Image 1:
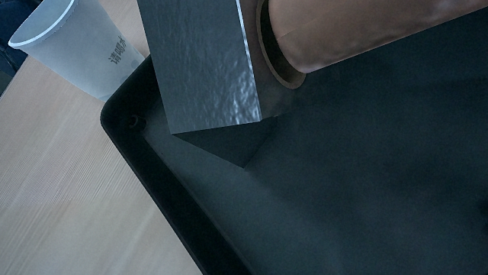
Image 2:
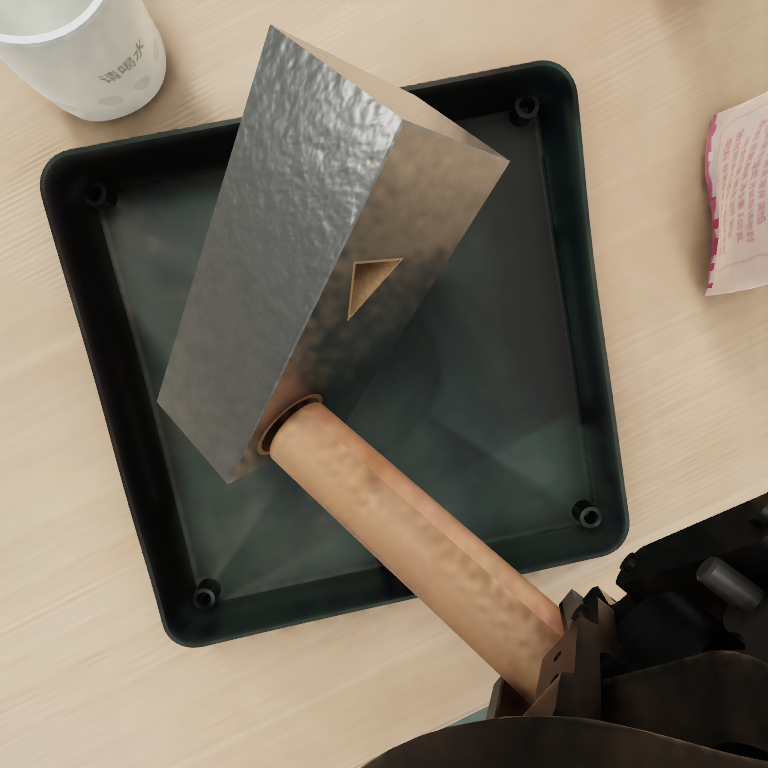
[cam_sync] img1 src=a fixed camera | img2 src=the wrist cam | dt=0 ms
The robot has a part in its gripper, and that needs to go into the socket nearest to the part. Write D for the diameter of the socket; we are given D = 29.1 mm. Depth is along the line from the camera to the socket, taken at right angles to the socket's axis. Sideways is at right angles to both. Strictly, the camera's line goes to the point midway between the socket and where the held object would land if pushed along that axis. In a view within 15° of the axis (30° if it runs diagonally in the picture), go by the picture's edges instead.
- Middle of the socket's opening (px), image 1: (286, 40)
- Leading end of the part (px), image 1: (292, 31)
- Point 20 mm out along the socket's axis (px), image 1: (347, 15)
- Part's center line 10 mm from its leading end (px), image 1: (322, 16)
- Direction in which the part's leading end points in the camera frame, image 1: [-0.73, 0.15, 0.66]
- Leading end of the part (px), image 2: (296, 429)
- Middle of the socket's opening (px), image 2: (291, 424)
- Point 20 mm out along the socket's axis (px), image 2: (324, 460)
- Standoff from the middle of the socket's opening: 3.5 mm
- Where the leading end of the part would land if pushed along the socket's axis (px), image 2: (290, 423)
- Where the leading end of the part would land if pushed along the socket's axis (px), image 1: (283, 35)

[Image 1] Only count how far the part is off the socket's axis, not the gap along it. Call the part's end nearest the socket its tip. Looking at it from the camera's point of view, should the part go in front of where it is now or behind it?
behind

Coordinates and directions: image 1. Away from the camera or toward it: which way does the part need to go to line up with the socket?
away

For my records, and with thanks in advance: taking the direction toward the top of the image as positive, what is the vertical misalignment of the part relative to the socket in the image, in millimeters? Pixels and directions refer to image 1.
+1.8 mm

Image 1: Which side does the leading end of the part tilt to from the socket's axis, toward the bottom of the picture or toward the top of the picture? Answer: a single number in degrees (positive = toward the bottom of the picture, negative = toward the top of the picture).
5

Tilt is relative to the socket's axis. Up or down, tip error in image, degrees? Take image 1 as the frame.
Down 5°

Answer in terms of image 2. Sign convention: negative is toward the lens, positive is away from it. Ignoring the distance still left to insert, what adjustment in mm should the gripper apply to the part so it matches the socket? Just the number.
2.0

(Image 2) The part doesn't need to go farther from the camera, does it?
Yes, it does.
